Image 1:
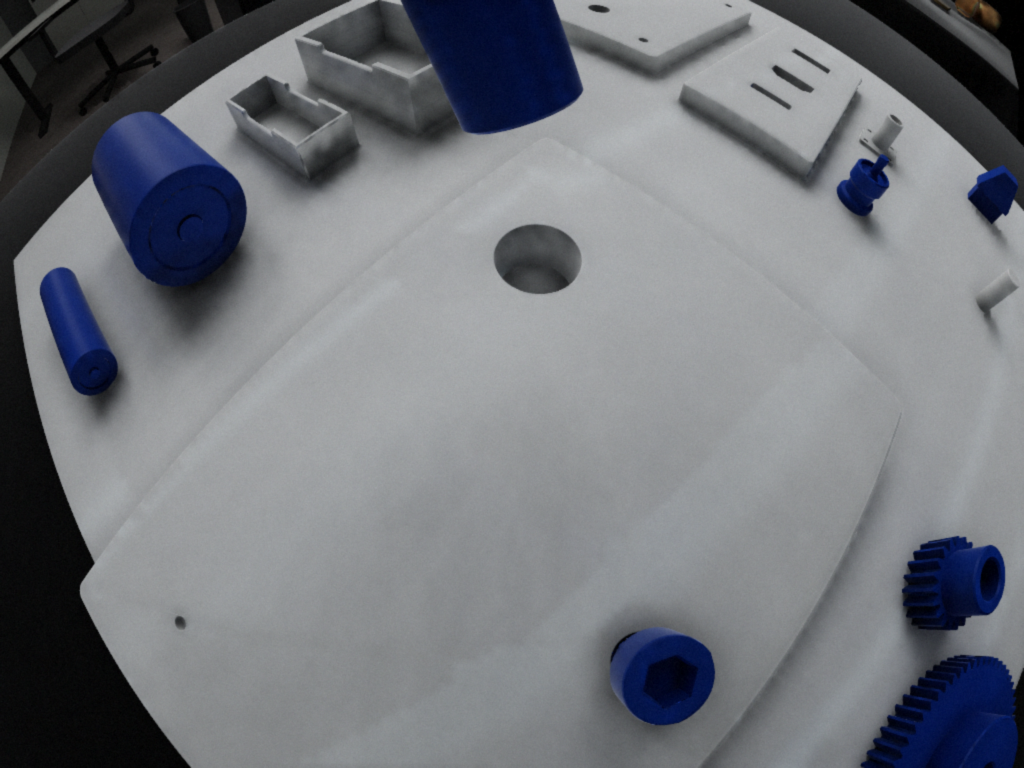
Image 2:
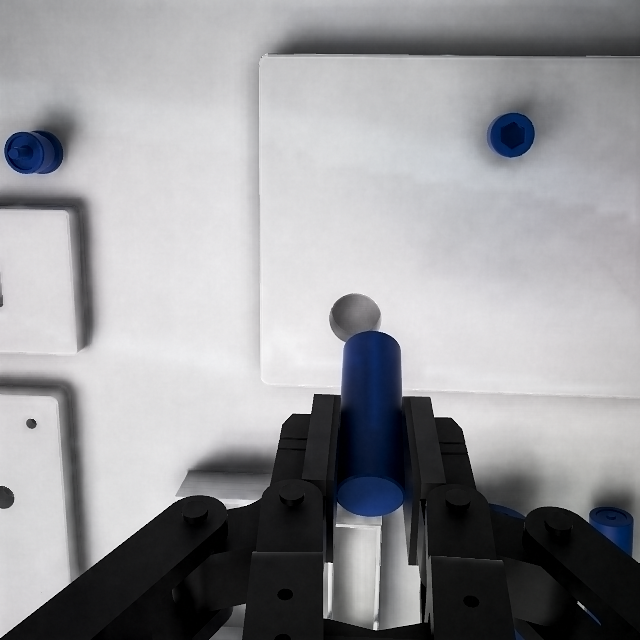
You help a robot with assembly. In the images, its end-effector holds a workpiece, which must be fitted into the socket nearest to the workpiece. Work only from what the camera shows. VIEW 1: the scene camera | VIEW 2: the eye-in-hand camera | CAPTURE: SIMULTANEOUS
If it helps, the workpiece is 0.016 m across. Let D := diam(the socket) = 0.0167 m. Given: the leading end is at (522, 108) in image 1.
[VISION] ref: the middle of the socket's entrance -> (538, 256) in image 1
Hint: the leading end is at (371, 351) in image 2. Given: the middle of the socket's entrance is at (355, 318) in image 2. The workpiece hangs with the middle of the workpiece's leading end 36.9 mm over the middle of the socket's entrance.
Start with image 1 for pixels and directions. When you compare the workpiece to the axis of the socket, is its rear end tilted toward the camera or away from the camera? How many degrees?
away, 17°
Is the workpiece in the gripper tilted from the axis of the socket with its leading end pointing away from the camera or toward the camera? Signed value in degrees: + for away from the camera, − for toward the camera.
-17
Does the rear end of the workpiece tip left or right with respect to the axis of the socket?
left
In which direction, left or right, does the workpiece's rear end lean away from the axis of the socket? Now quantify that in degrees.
left, 21°
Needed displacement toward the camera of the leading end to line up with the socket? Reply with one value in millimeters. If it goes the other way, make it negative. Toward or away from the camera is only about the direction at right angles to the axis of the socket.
-4
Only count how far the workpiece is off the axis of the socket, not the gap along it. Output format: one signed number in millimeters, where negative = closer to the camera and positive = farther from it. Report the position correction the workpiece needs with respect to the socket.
4
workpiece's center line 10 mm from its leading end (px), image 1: (494, 37)
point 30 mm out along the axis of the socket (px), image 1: (549, 132)
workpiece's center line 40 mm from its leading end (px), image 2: (370, 465)
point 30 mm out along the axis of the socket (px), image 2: (352, 342)
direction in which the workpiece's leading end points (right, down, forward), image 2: [0.06, -0.65, 0.76]
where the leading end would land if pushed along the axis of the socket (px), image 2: (372, 320)
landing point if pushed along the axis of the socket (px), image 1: (517, 273)
